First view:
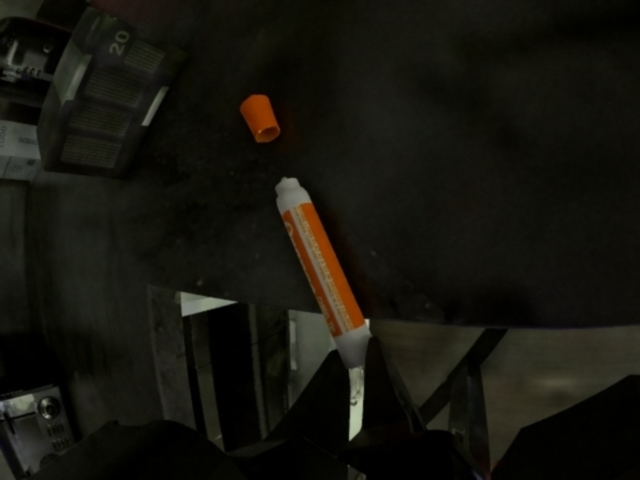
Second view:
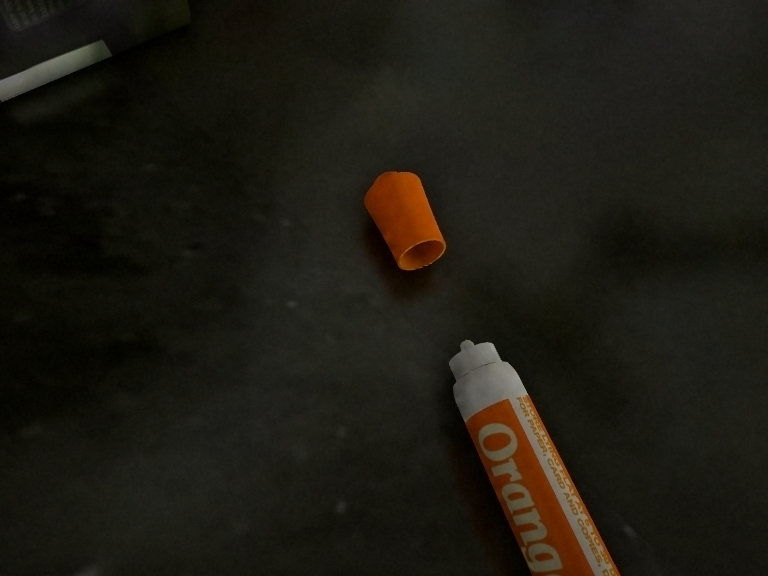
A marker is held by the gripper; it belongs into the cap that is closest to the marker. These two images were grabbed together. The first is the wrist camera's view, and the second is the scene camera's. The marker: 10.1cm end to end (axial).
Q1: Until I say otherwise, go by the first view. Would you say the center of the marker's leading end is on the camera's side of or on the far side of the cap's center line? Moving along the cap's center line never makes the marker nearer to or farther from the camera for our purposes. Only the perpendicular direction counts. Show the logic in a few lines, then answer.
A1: The first view: leading end at [283, 177], cap at [267, 134]
The second view: leading end at [464, 340], cap at [421, 255]
Let g be the gap along the axis, d the offset away from the first view's camera, and s the offset to the right in the first view
s ≈ -1.6 mm
In the first view it looks 23.9 mm out along the axis: 0.85 g + 0.53 d = 23.9
In the second view it looks 0.3 mm across the axis (right is positive): -0.74 d + 0.68 s = 0.3
Solving: g = 29.3 mm, d = -1.9 mm
=> camera's side
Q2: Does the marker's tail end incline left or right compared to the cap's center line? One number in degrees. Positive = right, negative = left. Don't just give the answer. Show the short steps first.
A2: Leading end at [283, 177]
50 mm back along its center line: [321, 265]
If it were straight, that would be at [322, 265]
The difference has a component of 0.9 px left
At about 2.07 px/mm, that's 0.9 / 2.07 = 0.4 mm
Its tail end leans asin(0.4 / 50) = 0° that way
=> 0
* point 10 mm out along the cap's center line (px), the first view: [273, 148]
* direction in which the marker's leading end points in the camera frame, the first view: [-0.40, -0.90, 0.19]
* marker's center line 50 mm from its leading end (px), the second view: [557, 537]
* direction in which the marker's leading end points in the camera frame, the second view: [-0.35, -0.82, 0.46]
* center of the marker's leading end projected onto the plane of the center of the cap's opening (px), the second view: [421, 250]
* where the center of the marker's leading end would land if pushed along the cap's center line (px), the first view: [264, 134]
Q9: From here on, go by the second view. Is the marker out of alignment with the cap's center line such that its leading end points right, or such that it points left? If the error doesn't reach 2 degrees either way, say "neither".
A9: neither
